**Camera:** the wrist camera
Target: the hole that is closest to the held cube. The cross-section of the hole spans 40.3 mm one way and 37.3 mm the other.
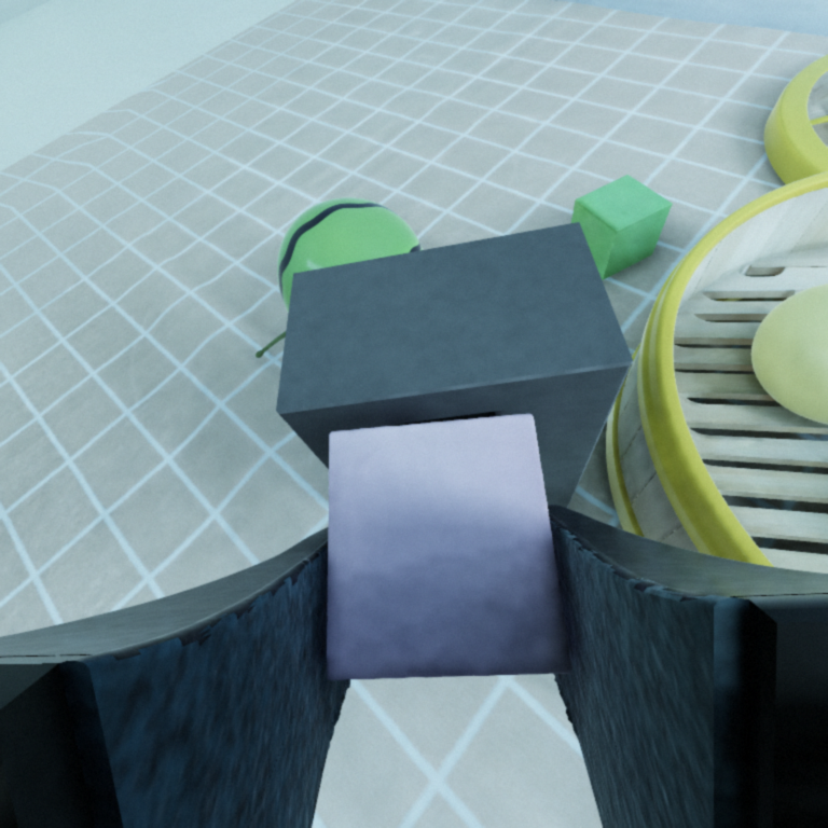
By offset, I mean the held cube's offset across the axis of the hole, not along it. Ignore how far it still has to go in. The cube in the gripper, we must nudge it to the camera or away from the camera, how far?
Away from the camera, 25 mm.
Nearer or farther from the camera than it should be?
nearer
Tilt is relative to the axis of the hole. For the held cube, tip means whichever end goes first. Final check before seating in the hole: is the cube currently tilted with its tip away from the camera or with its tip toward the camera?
It is tilted with its tip 10° toward the camera.
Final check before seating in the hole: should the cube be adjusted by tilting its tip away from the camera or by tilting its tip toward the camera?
It should be adjusted by tilting its tip 10° away from the camera.
